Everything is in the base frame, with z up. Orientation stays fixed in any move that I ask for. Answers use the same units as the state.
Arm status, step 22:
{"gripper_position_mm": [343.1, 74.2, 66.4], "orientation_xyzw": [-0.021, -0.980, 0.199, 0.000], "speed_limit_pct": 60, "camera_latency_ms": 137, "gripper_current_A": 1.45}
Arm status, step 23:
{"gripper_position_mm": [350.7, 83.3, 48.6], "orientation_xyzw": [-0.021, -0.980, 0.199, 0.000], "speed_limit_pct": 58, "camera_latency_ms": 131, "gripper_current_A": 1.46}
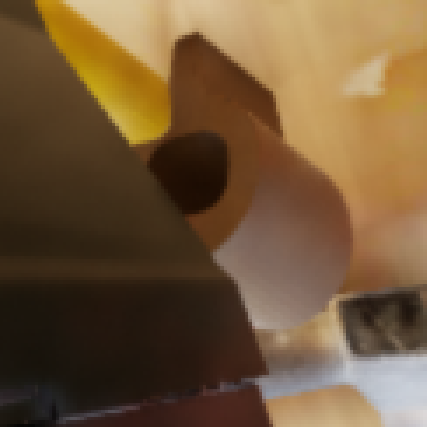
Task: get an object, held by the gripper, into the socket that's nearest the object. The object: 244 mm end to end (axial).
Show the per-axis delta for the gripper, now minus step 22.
[7.6, 9.1, -17.8]
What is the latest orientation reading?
[-0.021, -0.980, 0.199, 0.000]
